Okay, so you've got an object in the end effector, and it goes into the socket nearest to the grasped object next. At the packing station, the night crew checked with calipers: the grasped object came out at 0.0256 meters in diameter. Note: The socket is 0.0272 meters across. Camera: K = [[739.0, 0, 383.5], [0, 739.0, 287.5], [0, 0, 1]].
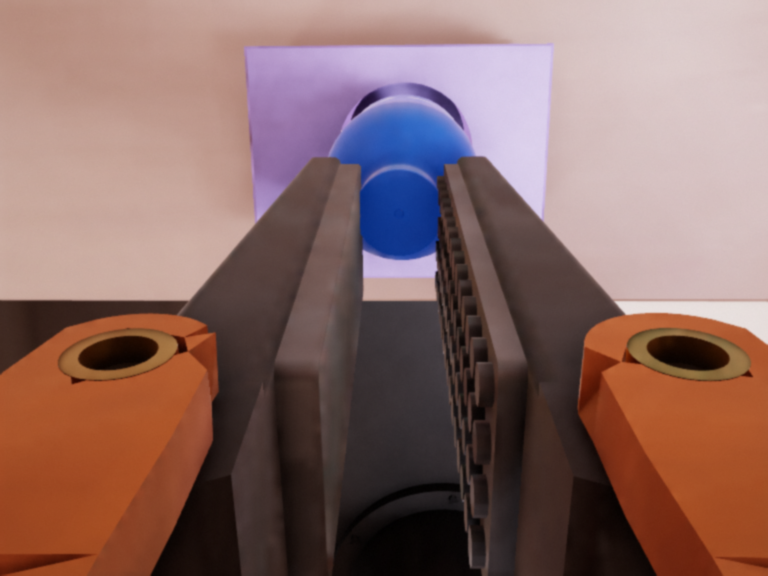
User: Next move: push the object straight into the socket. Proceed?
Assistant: No. Swing the object's back end 3° toward the top of the picture, pivoting on its leading end. Then push it straight in.
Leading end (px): (404, 157)
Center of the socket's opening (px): (405, 152)
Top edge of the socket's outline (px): (405, 82)
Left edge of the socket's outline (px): (338, 151)
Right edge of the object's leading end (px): (466, 157)
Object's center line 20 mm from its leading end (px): (402, 180)
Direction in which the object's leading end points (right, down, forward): [0.04, -0.36, 0.93]
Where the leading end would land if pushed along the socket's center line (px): (404, 151)
